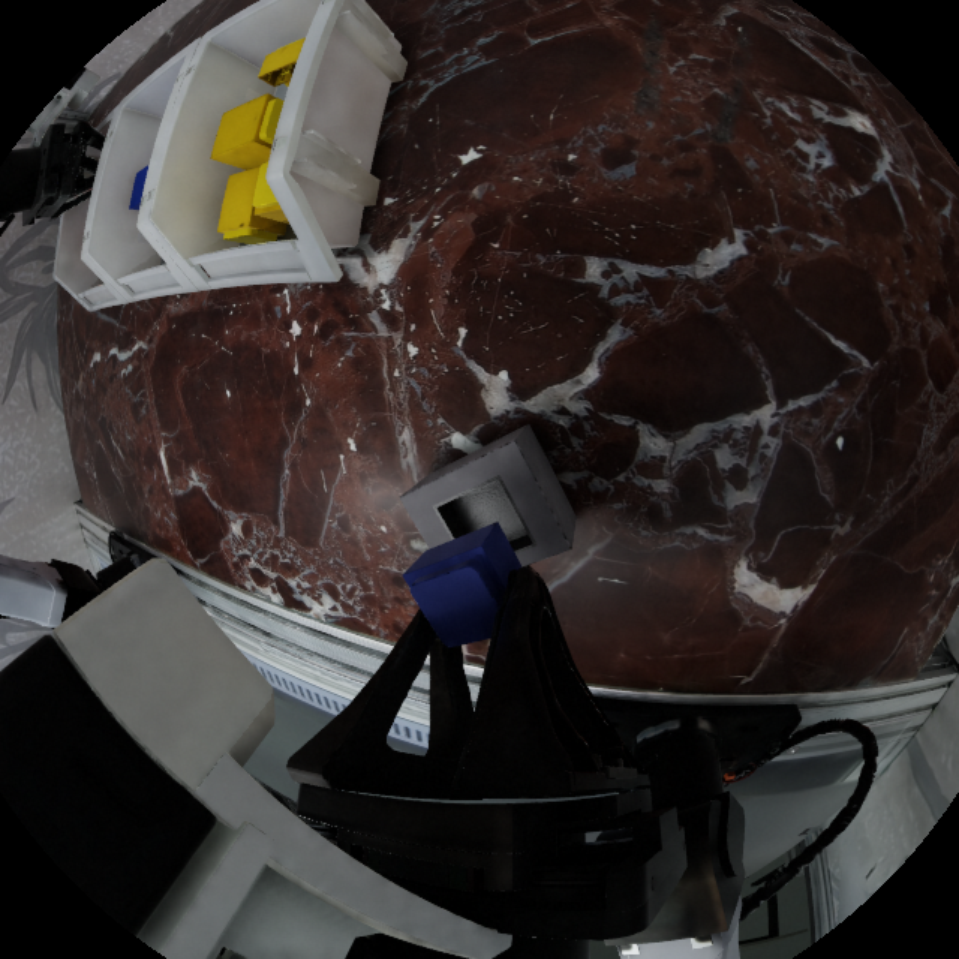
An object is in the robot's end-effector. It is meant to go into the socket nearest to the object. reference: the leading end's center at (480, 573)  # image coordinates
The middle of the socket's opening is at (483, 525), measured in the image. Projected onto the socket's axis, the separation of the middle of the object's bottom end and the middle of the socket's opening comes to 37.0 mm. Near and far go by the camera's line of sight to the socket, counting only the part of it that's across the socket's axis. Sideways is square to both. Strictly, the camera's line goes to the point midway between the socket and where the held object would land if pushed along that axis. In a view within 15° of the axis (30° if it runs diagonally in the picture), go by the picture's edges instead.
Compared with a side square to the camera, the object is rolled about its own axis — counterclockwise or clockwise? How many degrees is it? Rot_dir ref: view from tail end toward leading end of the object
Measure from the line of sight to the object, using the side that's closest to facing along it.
Clockwise, 34.6°

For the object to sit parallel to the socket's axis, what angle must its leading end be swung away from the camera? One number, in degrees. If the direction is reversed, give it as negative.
-1.1

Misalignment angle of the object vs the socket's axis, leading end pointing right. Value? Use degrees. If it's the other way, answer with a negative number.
1.7

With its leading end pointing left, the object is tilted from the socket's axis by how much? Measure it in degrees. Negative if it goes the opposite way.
-1.7

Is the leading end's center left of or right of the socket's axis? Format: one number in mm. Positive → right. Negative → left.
8.7

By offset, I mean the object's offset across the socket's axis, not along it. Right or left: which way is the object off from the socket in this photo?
It's off to the right.
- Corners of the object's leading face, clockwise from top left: (425, 550), (498, 521), (538, 596), (465, 618)
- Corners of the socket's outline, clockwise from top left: (436, 507), (498, 479), (533, 544), (471, 566)
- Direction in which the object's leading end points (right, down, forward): [0.29, -0.28, 0.91]
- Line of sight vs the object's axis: 34.7°
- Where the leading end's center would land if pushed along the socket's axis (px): (503, 530)
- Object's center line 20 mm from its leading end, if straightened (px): (463, 605)
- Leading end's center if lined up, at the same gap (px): (457, 567)
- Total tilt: 2.0°
